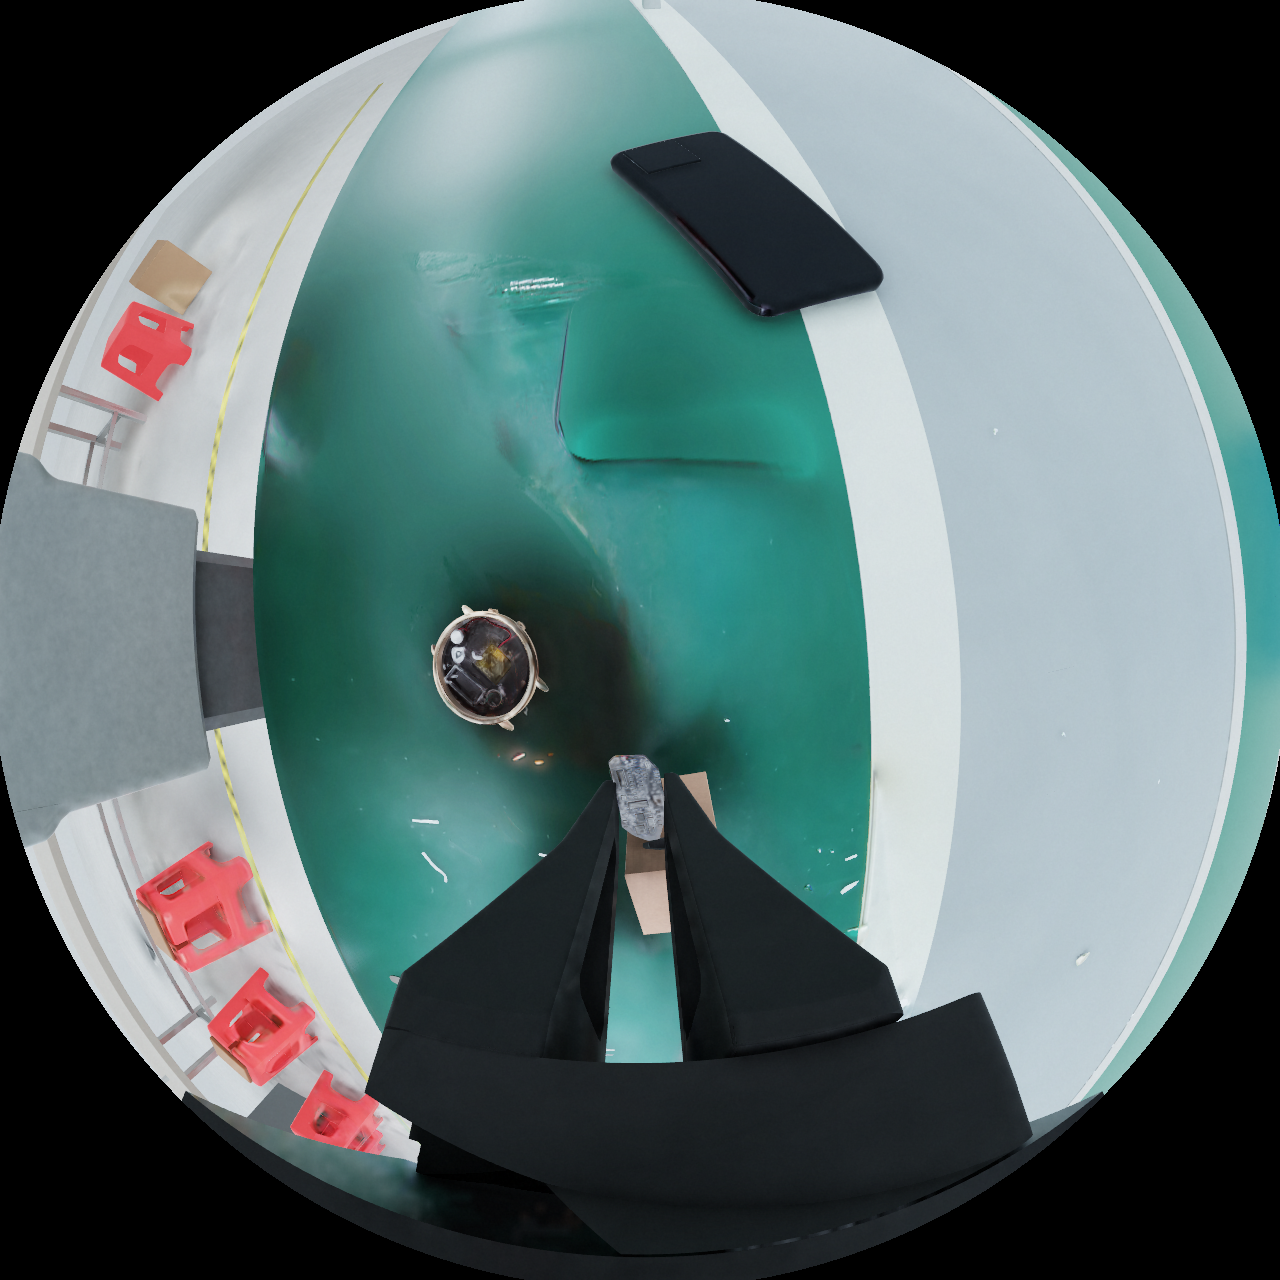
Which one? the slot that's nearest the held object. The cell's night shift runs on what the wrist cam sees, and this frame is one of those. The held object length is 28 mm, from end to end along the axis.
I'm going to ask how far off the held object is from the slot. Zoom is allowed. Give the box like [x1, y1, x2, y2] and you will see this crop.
[590, 720, 740, 870]
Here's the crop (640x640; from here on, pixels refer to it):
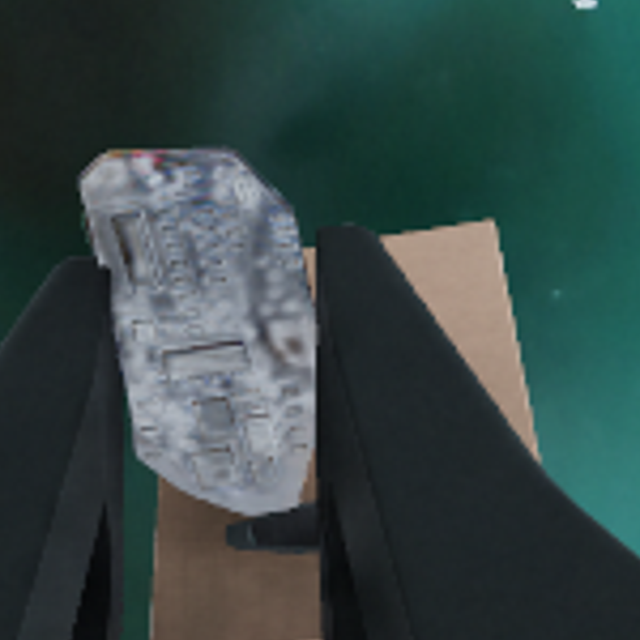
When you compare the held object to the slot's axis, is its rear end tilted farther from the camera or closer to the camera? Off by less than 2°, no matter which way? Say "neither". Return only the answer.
neither
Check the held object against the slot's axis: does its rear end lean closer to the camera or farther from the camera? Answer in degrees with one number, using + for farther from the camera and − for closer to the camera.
0
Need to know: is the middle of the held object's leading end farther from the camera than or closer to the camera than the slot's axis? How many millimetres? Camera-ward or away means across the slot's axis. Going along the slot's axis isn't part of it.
closer, 1.9 mm
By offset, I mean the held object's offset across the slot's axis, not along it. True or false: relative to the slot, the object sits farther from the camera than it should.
False
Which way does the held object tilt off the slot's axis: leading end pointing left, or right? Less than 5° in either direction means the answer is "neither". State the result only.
neither
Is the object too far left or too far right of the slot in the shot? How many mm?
Left, 6.0 mm
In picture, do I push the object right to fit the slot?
Yes
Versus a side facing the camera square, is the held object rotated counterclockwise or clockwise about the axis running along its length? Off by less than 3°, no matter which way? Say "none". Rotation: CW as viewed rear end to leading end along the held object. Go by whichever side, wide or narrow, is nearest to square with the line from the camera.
clockwise
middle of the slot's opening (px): (360, 520)
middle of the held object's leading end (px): (262, 510)
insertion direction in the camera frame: [0.18, 0.94, 0.30]
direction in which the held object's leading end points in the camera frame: [0.20, 0.93, 0.30]
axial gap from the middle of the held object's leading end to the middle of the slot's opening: 4.5 mm
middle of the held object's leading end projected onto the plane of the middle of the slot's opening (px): (274, 558)
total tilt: 1°
